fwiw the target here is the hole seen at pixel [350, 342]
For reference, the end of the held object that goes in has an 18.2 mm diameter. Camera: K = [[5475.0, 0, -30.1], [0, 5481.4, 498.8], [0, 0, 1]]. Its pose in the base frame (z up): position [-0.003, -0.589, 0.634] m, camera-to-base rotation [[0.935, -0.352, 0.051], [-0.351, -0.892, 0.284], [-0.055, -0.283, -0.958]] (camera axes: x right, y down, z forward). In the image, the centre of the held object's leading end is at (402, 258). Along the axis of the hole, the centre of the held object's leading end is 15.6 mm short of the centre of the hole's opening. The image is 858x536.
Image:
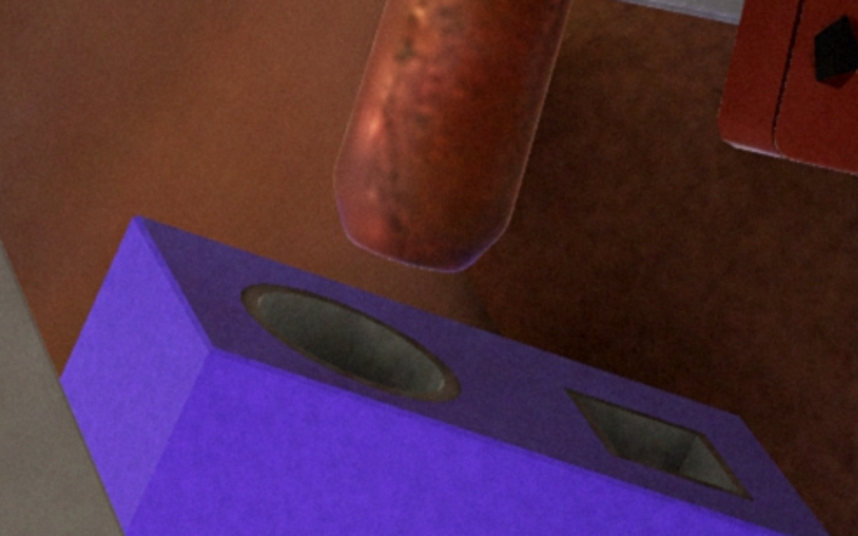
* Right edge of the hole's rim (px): (444, 385)
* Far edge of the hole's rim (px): (362, 317)
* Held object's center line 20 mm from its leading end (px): (461, 66)
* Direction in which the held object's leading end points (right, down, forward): [-0.28, 0.94, 0.18]
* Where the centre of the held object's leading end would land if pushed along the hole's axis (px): (339, 393)
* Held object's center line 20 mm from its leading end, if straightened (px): (485, 80)

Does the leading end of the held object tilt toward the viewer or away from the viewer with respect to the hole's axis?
Toward

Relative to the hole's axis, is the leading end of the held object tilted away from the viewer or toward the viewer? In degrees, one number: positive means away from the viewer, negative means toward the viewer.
-9

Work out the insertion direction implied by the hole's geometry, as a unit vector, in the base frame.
[-0.65, -0.54, -0.54]

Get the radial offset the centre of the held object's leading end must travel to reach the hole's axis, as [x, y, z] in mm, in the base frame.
[5.2, 9.3, -15.7]

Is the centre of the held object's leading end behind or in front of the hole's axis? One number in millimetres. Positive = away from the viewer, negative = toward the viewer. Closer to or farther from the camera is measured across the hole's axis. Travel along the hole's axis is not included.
-19.0

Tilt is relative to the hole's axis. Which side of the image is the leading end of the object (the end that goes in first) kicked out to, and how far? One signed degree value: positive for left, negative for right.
-8°

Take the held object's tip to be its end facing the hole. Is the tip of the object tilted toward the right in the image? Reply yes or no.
yes

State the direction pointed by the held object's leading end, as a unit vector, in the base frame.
[-0.58, -0.69, -0.42]
